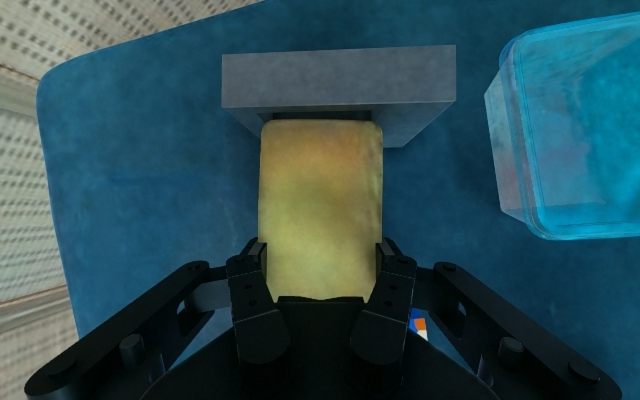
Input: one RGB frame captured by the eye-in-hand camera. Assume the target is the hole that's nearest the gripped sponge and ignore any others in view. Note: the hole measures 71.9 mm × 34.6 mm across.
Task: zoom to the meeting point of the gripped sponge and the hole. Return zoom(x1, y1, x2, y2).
zoom(190, 50, 450, 310)
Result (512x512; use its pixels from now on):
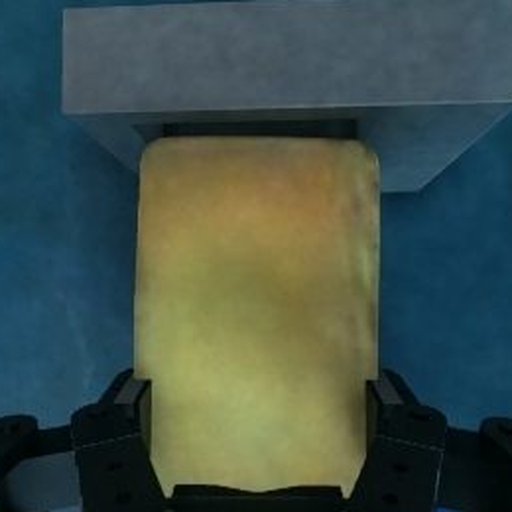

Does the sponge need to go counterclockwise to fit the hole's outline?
Yes

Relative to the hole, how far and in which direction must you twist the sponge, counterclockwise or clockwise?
Twist it 4° counterclockwise.

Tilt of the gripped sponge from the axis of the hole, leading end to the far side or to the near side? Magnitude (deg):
3 degrees to the far side

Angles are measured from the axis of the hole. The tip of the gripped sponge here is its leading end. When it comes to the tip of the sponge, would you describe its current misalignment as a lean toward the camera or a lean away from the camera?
Away
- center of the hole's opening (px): [254, 142]
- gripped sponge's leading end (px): [257, 155]
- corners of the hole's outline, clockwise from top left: [128, 124], [377, 118], [358, 156], [160, 160]
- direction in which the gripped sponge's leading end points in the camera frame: [0.01, -1.00, 0.07]
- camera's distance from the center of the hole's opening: 15.8 cm
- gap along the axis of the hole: 4.4 mm
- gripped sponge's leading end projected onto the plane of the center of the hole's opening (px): [258, 141]
